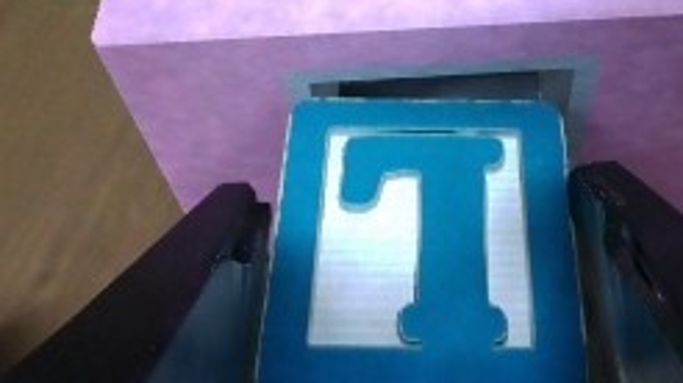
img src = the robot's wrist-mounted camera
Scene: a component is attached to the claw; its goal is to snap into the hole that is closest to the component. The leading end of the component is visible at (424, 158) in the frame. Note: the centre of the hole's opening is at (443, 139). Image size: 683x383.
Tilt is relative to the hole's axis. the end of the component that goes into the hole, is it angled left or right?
right
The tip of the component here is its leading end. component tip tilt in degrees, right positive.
3
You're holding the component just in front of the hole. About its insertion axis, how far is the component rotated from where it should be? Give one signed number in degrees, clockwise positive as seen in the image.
+2°
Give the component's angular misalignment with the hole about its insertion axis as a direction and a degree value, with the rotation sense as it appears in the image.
clockwise 2 deg
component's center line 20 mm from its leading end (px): (422, 331)
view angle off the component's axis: 64°
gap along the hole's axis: 4 mm
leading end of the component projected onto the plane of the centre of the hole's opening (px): (423, 132)
